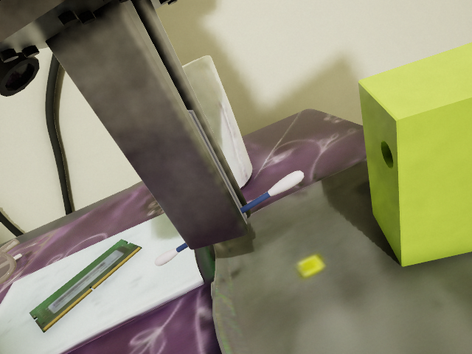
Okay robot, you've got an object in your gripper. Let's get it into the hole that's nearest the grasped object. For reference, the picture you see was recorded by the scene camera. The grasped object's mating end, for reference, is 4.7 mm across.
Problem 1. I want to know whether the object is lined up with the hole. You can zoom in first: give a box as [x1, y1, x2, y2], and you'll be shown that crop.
[190, 0, 460, 270]
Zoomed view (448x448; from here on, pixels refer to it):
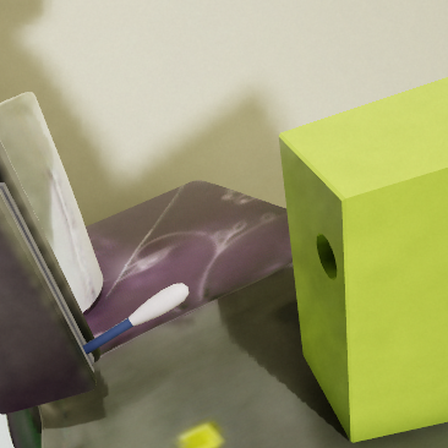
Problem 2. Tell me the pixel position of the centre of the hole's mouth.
[326, 256]
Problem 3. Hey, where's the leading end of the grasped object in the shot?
[187, 286]
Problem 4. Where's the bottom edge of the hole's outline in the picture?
[333, 280]
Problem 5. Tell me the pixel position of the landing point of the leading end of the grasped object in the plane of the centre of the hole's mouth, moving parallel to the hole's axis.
[324, 247]
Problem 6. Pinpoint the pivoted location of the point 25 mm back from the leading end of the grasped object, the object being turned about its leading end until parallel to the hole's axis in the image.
[78, 318]
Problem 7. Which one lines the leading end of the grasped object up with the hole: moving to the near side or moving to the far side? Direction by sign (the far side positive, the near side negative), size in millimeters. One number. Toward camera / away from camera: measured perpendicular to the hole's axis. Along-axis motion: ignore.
+0.9
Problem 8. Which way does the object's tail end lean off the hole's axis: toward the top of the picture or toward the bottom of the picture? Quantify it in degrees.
down, 15°
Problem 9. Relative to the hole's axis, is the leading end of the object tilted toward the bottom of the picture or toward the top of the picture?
up
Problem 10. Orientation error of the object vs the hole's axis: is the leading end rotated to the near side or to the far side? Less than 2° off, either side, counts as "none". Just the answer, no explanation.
near side
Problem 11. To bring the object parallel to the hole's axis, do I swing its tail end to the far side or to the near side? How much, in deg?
near side, 14°
